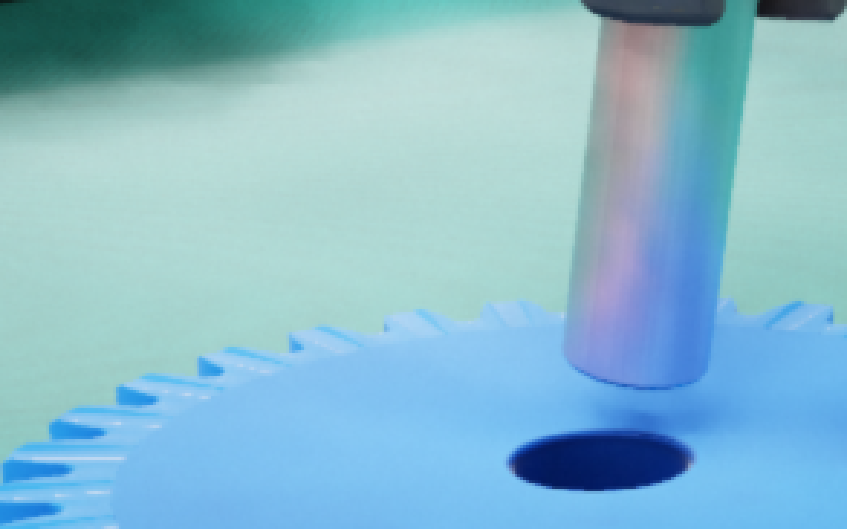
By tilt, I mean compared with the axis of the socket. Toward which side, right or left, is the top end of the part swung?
right
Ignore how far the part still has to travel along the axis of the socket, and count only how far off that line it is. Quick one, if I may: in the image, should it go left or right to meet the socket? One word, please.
left
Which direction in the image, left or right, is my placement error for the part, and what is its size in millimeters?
Right, 3 mm
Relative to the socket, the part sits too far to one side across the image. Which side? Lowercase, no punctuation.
right
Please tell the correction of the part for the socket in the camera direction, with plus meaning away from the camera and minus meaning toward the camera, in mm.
-8 mm
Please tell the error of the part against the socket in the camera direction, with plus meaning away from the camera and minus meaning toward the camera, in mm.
+8 mm
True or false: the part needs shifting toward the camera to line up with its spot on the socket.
True
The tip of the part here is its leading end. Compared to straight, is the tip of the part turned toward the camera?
No
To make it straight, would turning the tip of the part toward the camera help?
Yes
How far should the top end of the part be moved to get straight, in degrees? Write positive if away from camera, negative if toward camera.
+6.6°
